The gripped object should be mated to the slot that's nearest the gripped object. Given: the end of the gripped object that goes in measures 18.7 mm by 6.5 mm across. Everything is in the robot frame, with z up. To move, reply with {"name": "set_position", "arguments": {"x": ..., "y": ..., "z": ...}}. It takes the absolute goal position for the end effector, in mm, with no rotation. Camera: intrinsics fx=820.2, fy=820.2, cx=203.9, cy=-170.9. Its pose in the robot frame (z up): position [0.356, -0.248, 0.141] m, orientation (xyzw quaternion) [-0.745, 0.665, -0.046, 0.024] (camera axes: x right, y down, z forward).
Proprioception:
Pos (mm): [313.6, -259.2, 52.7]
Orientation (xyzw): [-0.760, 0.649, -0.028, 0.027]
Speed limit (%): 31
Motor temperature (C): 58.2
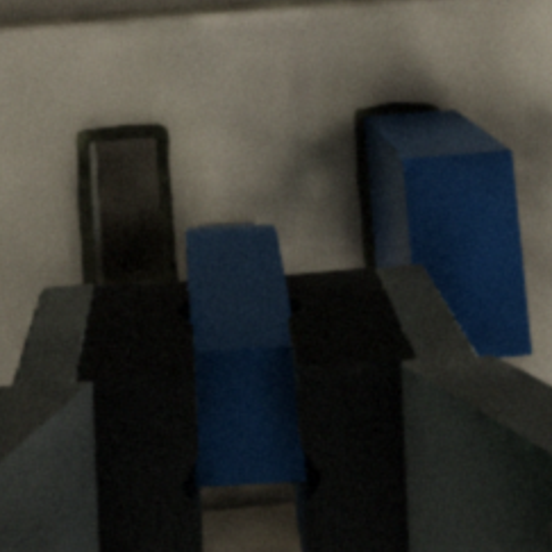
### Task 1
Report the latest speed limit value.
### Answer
31%

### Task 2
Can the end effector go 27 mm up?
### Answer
{"name": "set_position", "arguments": {"x": 313.6, "y": -259.2, "z": 79.7}}
